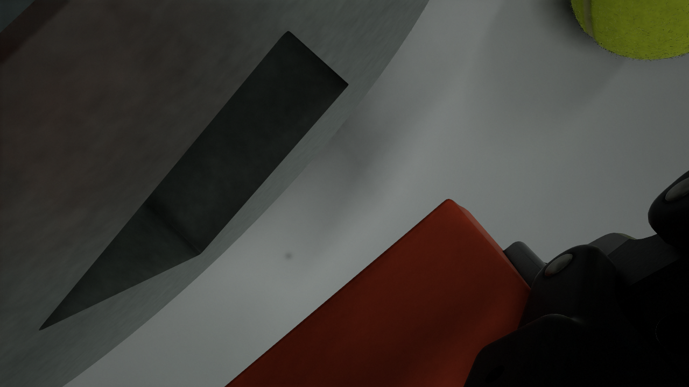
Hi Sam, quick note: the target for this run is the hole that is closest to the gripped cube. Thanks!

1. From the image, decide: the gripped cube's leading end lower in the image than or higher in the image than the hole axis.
higher

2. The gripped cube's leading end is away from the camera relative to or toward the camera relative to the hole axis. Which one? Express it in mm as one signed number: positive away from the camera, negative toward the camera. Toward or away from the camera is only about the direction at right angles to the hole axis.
4

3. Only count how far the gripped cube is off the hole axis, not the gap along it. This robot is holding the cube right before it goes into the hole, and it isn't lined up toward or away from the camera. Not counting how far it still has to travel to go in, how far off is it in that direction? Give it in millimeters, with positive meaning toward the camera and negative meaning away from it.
-4 mm

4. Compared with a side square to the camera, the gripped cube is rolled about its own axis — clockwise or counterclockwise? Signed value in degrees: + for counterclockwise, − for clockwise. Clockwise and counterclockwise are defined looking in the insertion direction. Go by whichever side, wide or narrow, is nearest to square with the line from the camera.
16.0

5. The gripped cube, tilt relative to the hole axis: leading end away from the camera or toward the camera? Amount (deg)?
away, 9.5°

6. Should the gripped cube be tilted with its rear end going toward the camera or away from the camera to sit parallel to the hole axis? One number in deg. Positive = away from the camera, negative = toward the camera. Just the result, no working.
9.5

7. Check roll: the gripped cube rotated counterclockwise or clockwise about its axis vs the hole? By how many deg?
clockwise, 0.4°

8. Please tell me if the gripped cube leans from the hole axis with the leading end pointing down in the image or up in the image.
up

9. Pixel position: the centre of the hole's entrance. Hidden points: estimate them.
(229, 179)

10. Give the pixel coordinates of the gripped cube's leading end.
(356, 291)

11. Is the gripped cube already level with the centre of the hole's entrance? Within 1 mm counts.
no

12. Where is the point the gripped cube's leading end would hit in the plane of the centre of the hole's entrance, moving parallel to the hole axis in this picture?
(236, 178)

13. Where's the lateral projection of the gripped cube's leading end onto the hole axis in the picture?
(354, 296)
